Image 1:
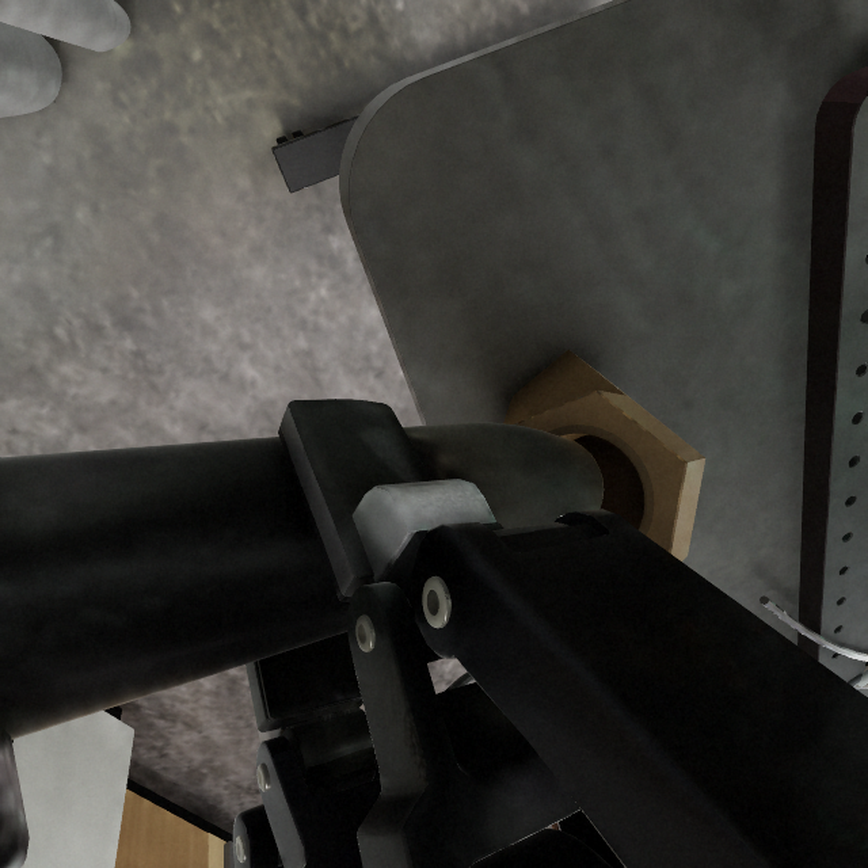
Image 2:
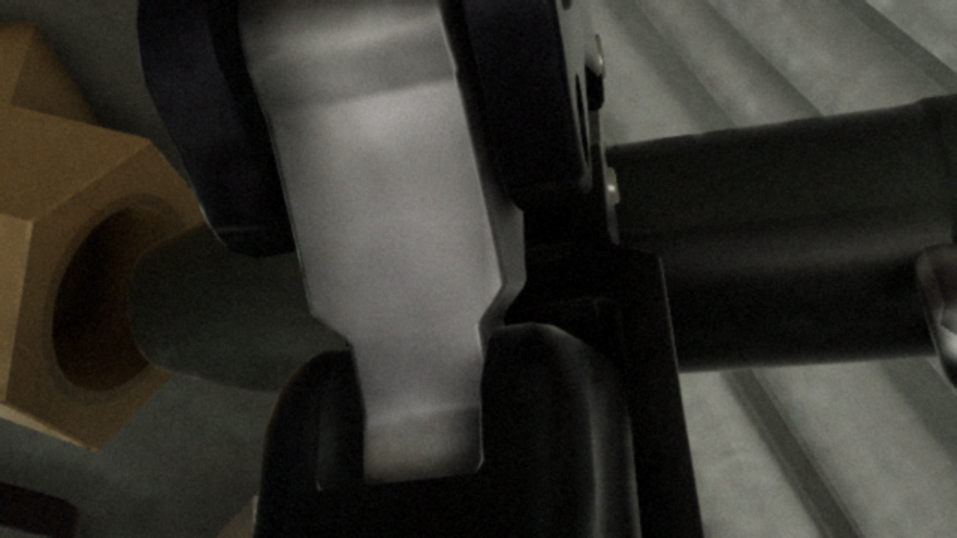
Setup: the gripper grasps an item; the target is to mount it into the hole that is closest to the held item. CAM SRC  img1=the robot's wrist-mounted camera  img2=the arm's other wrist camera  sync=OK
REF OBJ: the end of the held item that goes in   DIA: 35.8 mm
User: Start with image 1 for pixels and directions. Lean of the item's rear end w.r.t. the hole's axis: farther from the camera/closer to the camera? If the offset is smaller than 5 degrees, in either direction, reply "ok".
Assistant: farther

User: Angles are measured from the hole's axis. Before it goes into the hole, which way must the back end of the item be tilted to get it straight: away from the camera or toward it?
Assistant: The back end must be tilted 20° toward the camera.

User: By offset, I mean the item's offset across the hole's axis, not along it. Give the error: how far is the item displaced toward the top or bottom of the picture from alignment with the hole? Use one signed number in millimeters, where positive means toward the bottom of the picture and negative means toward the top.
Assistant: -4.5 mm
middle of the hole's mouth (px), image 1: (578, 498)
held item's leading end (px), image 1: (568, 484)
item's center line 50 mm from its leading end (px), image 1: (428, 511)
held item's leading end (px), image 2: (162, 307)
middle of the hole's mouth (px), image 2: (124, 299)
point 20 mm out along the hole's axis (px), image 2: (212, 326)
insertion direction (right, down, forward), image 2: [-0.93, -0.24, 0.29]
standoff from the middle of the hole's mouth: 5.6 mm
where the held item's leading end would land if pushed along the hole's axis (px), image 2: (138, 300)
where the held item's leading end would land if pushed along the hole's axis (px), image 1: (574, 482)
